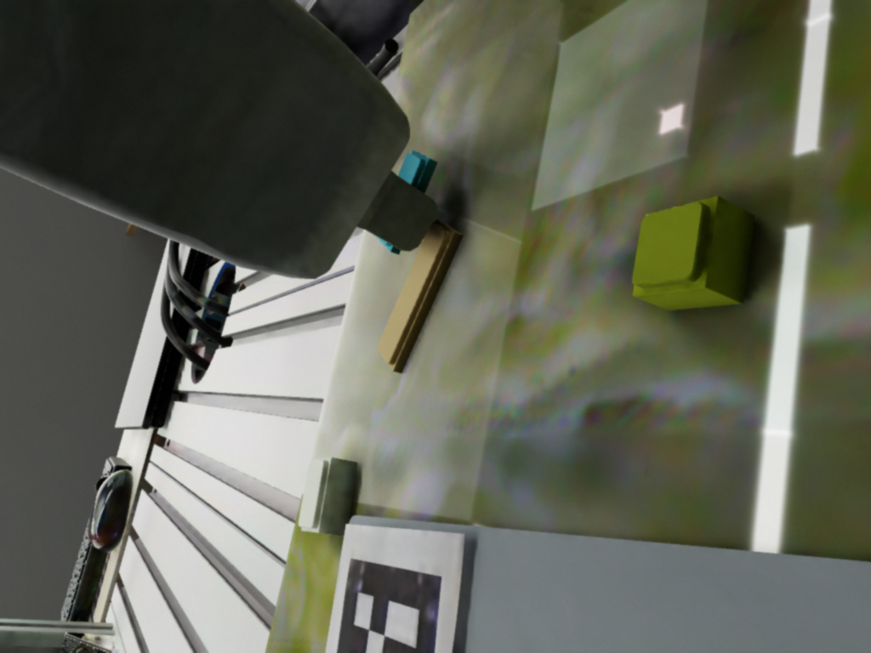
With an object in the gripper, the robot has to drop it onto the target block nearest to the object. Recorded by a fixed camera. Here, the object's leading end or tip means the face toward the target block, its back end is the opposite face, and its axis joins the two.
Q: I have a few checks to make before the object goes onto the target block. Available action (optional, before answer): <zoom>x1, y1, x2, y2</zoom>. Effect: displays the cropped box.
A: <zoom>160, 0, 610, 450</zoom>
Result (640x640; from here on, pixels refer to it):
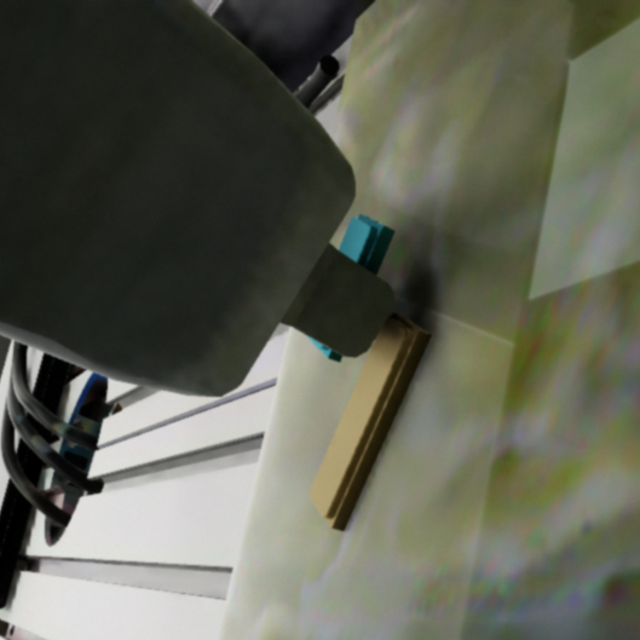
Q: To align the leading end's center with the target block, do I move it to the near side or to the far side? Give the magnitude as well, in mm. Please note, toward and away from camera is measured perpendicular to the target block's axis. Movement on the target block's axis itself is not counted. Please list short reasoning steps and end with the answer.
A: Leading end at x=356, y=289, target block at x=355, y=417
Gap along the axis ≈ 4.1 mm
Pushed straight on, it lands at x=371, y=295
Its miss has a component of 25.8 px to the far side
Scale that way ≈ 1.79 px/mm
Offset = 25.8 / 1.79 = 14.4 mm
Final answer: 14.4 mm to the near side
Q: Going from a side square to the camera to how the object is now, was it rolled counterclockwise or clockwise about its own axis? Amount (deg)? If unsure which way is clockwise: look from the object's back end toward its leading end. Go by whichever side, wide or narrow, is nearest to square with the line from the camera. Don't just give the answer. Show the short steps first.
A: Across its leading end, its midline runs from x=329, y=352 to x=383, y=224
Square to the camera, that would run from x=332, y=354 to x=380, y=223
So it's rolled about 6° clockwise
Final answer: 6° clockwise
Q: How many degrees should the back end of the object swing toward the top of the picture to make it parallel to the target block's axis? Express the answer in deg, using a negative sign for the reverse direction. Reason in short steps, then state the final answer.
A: Leading end at x=356, y=289
10 mm back along its center line: x=317, y=274
If it were straight, that would be at x=317, y=274
The difference has a component of 0.5 px toward the bottom of the picture
At about 4.49 px/mm, that's 0.5 / 4.49 = 0.1 mm
Its back end leans asin(0.1 / 10) = 1° that way, so its leading end points toward the top of the picture
Final answer: 1
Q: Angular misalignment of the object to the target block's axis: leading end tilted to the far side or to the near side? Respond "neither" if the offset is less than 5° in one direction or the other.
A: neither
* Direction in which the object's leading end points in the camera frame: [0.85, 0.25, 0.47]
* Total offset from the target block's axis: 30.5 mm
